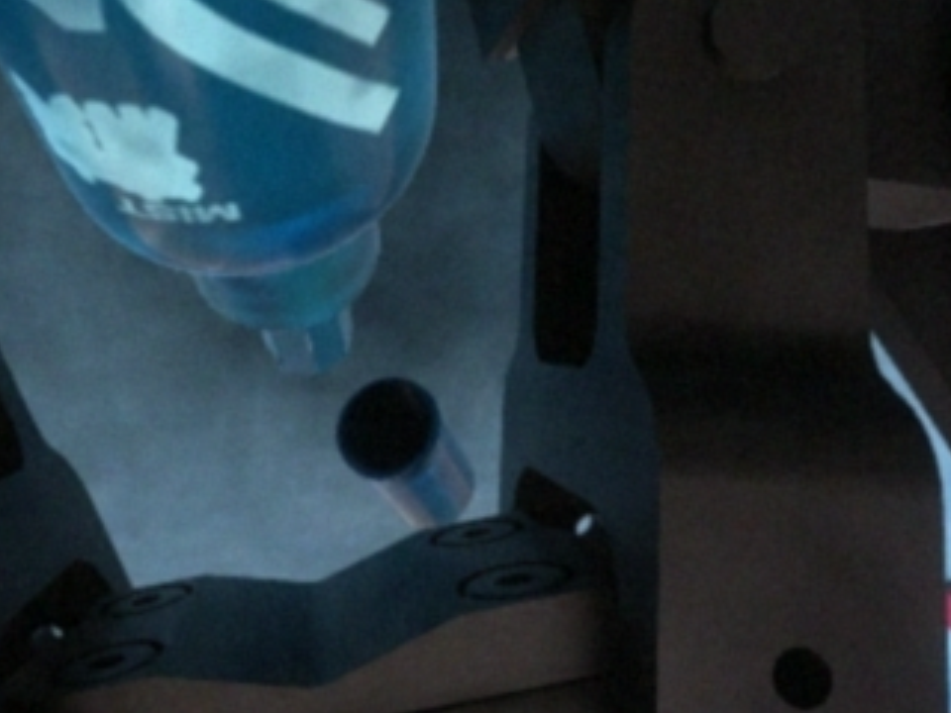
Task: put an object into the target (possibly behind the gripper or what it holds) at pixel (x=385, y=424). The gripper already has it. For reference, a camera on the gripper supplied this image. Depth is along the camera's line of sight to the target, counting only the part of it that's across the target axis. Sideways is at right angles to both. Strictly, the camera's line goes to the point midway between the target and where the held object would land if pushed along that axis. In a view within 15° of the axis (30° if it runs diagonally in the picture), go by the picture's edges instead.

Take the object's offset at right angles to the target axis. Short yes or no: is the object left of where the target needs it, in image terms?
Yes
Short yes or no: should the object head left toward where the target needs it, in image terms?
No
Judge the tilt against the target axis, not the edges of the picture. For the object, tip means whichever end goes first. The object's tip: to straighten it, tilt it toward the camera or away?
Toward, by 10.2°.
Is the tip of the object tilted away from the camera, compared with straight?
Yes
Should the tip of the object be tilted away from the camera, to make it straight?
No
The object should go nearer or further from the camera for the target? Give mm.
Nearer, 8.1 mm.
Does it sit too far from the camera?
Yes.
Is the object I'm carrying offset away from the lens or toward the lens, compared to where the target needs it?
It's offset away from the lens.
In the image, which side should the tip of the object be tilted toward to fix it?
Right
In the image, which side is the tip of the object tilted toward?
Left
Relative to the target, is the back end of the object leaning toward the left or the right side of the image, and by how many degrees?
Toward the right side, 10.5 degrees
